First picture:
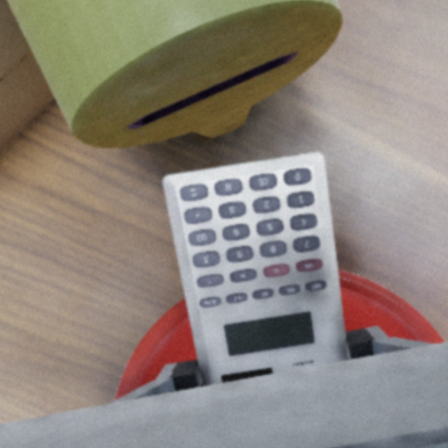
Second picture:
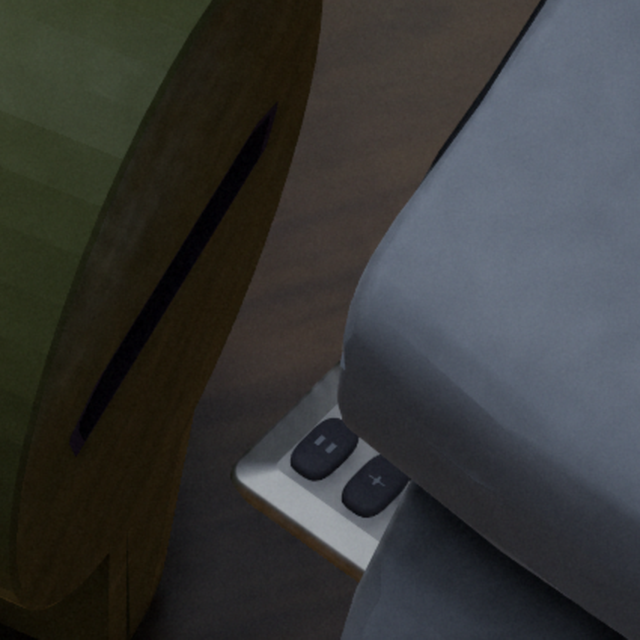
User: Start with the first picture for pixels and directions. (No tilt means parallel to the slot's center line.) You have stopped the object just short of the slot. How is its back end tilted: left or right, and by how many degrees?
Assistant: Left, 14°

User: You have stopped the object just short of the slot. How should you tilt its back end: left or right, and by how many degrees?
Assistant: Right, 14°
